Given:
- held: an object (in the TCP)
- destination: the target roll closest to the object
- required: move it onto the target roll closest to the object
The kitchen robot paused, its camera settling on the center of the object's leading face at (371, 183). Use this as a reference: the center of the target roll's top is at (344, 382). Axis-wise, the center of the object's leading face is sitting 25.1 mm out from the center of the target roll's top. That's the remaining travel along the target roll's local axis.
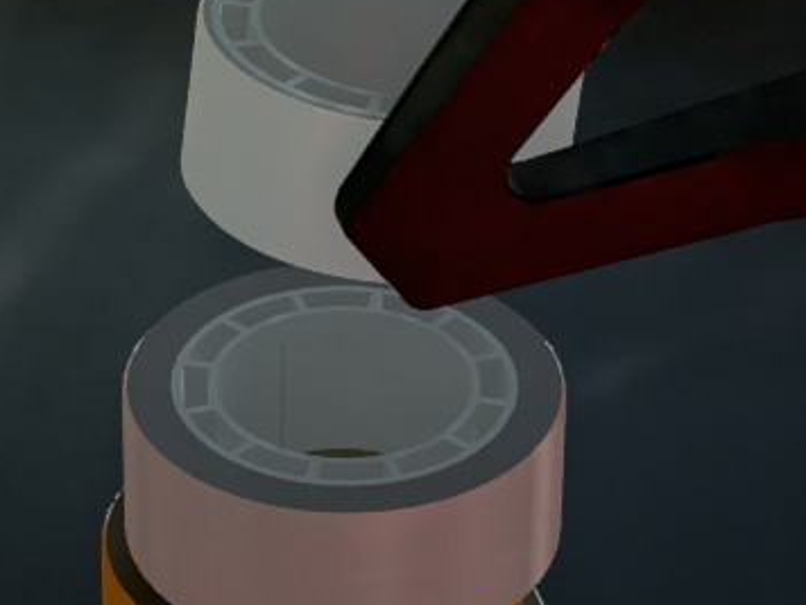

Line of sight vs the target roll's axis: 55°
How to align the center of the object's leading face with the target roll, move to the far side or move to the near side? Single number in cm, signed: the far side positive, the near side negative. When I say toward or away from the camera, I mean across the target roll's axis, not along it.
+0.3
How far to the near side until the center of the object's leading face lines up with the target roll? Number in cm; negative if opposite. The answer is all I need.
-0.3
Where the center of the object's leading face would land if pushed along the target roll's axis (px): (368, 397)
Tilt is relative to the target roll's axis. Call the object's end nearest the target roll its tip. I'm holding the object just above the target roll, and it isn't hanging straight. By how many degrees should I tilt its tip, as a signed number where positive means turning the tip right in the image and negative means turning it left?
6°
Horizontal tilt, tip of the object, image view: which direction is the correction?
Right
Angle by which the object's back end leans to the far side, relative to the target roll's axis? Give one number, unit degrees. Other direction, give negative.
+2
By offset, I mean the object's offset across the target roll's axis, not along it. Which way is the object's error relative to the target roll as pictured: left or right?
Right
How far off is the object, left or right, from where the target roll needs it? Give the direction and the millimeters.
2 mm right
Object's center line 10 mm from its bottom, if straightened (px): (372, 94)
